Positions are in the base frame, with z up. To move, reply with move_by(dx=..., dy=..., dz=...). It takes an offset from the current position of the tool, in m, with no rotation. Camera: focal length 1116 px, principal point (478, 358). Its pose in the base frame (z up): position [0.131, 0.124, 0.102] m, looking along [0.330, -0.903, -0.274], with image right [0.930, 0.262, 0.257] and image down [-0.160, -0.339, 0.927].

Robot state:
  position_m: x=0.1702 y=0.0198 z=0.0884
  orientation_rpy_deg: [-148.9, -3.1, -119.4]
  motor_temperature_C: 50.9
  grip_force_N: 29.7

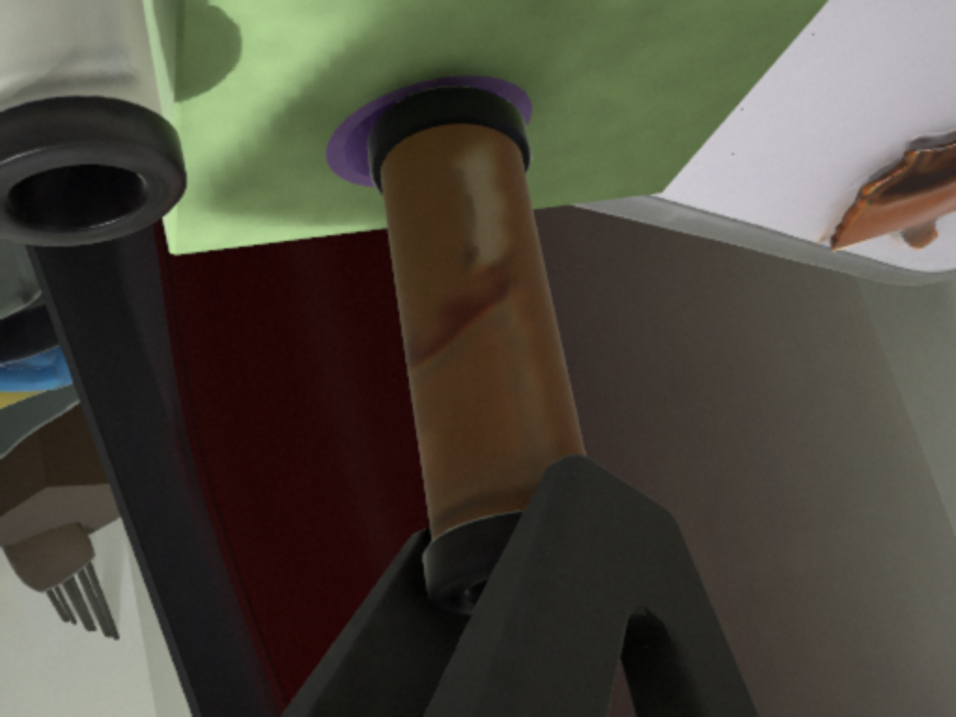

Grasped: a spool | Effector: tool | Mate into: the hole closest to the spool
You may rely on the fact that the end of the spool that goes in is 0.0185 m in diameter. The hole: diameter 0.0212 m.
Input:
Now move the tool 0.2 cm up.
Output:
move_by(dx=0.0000, dy=0.0000, dz=0.0020)
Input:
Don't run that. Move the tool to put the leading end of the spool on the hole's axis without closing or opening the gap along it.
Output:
move_by(dx=-0.0002, dy=-0.0045, dz=0.0000)
